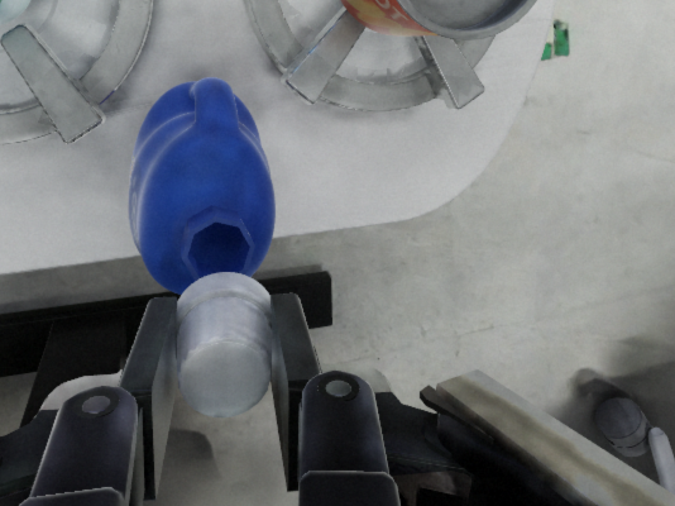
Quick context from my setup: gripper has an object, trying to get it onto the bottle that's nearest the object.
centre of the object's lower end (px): (224, 317)
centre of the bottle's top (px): (219, 252)
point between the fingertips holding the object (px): (225, 336)
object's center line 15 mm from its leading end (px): (224, 354)
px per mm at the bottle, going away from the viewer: 3.5
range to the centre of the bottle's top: 15.9 cm
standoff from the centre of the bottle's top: 15.8 mm
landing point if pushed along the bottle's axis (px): (217, 290)

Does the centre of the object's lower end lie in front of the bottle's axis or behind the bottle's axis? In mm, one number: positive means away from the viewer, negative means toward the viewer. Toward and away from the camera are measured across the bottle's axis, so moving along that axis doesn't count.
10.3

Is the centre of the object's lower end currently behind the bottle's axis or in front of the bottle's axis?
behind

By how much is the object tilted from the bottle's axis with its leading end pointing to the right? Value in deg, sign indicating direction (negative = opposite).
8

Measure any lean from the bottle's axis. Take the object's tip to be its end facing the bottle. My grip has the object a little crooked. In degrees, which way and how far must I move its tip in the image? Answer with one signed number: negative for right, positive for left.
8°

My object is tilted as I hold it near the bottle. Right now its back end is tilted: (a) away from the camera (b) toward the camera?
a

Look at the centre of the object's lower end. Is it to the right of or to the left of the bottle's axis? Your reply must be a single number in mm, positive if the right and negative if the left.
-3.2
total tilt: 8°
